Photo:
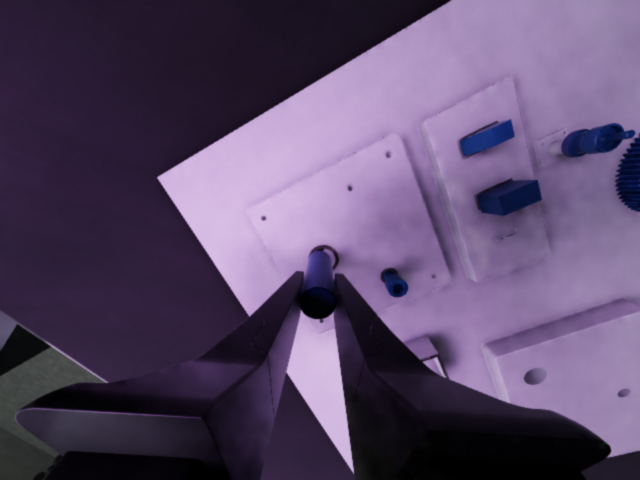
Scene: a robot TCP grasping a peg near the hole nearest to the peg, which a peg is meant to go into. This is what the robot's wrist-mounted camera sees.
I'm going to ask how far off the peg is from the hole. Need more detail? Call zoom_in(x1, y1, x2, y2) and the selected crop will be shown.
zoom_in(260, 210, 360, 310)
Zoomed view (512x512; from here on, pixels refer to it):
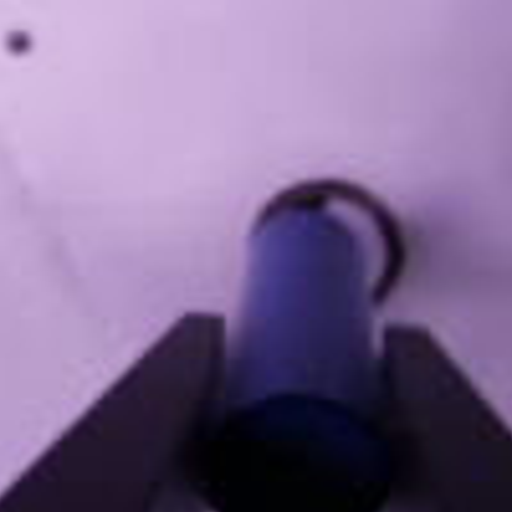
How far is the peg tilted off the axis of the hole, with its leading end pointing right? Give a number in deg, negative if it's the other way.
-1
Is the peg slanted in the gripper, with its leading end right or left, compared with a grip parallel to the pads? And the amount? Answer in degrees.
0°
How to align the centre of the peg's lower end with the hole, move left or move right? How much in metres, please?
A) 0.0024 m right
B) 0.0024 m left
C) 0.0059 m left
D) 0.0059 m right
A
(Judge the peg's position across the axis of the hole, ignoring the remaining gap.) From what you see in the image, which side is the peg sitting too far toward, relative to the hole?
The left
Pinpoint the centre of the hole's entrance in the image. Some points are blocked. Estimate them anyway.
(324, 255)
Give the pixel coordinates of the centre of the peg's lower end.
(306, 264)
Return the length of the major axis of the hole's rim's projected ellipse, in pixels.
122 px
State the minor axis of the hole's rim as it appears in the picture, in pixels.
113 px
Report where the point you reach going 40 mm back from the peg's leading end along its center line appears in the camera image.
(300, 423)
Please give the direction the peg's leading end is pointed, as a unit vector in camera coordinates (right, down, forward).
[0.01, -0.26, 0.96]
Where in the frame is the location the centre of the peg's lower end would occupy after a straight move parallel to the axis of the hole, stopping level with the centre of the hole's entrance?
(308, 244)
